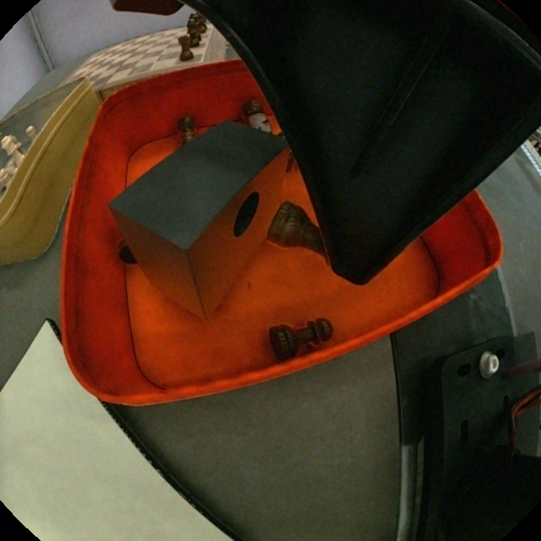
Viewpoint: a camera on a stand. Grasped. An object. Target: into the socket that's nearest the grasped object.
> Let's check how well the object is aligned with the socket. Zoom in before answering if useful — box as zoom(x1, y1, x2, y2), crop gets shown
zoom(200, 120, 360, 280)
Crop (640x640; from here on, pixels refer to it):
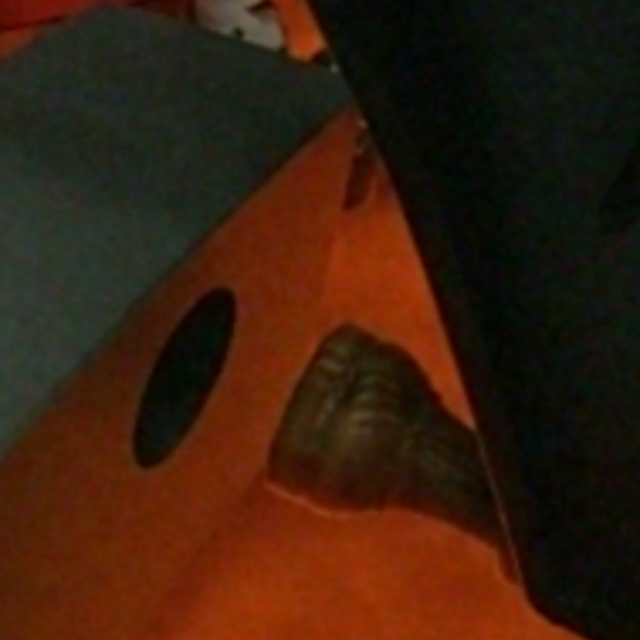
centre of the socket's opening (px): [187, 378]
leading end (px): [307, 403]
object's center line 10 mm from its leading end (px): [404, 451]
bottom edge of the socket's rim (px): [145, 469]
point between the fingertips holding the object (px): [527, 516]
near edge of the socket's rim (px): [154, 365]
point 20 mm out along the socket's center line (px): [385, 473]
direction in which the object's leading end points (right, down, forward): [-0.88, -0.46, 0.13]

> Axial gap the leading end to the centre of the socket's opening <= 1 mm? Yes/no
no
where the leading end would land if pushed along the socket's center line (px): [209, 358]
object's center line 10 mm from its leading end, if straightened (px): [405, 450]

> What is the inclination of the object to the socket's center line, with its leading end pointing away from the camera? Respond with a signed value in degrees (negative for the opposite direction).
0

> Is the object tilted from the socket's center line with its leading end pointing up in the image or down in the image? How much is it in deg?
0°

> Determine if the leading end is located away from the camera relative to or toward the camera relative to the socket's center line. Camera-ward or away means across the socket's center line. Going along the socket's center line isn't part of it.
away
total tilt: 0°
